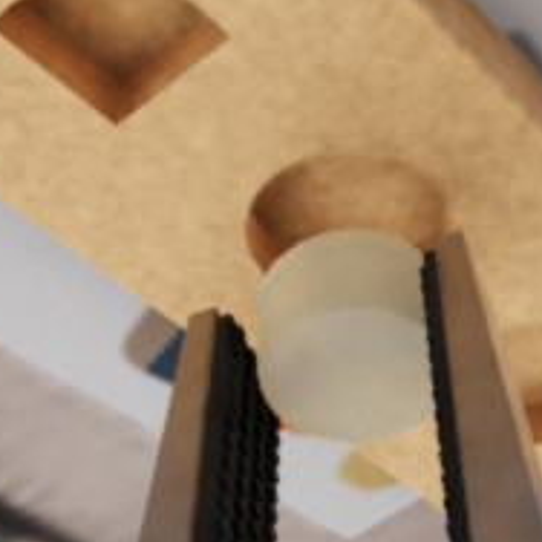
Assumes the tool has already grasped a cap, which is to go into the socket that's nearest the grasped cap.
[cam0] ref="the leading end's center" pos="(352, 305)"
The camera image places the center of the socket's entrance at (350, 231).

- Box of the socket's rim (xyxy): [245, 150, 455, 305]
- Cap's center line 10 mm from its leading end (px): (354, 347)
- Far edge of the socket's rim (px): (353, 305)
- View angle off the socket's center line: 43°
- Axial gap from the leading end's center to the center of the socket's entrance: 16.9 mm
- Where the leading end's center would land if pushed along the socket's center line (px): (349, 232)
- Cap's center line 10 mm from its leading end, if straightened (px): (353, 352)

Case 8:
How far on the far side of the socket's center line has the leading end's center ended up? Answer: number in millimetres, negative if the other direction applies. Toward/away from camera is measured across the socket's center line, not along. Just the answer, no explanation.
0.1

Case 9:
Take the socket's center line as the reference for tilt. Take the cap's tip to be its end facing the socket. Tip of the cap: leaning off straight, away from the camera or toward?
Away

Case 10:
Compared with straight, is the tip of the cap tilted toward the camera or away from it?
The tip is tilted 6° away from the camera.
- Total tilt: 6°
